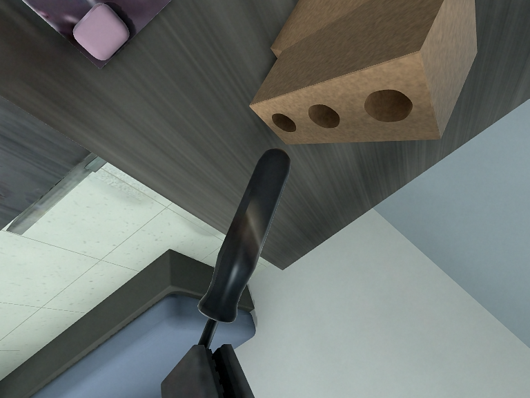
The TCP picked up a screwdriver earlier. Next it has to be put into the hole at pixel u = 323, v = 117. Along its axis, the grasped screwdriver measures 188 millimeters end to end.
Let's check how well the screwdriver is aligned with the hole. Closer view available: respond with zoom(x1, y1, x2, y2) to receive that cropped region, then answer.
zoom(180, 0, 430, 250)
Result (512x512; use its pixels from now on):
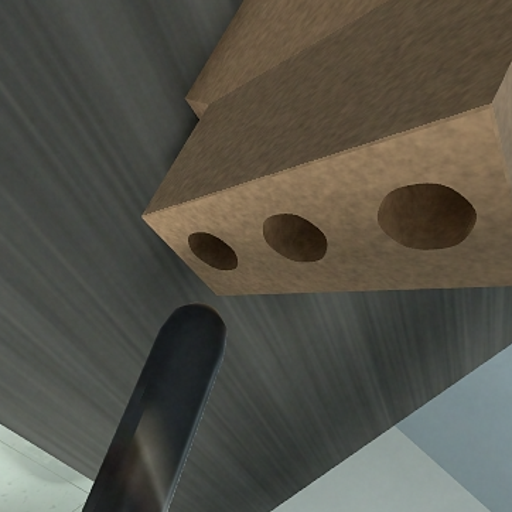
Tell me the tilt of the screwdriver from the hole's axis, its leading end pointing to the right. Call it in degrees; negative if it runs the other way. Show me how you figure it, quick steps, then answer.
Leading end at [204, 310]
50 mm back along its center line: [138, 478]
If it were straight, that would be at [116, 469]
The difference has a component of 24.0 px to the right
At about 3.97 px/mm, that's 24.0 / 3.97 = 6.0 mm
Its tail end leans asin(6.0 / 50) = 7° that way, so its leading end points to the left
Answer: -7
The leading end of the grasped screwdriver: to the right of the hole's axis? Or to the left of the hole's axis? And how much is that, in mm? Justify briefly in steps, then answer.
Leading end at [204, 310], hole at [294, 239]
Gap along the axis ≈ 31.6 mm
Pushed straight in, it lands at [255, 218]
Its miss has a component of 43.8 px to the left
Scale that way ≈ 3.46 px/mm
Offset = 43.8 / 3.46 = 12.7 mm
Answer: 12.7 mm left
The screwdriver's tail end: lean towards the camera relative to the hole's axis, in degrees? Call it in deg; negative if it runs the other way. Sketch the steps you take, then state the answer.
If it were straight, the screwdriver would be seen about 68° from end-on
It's seen about 59° from end-on
Its tail end leans 68 - 59 = 9° nearer to the camera, so its leading end points further from the camera
Answer: 9
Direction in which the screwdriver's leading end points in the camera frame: [0.35, -0.89, 0.30]
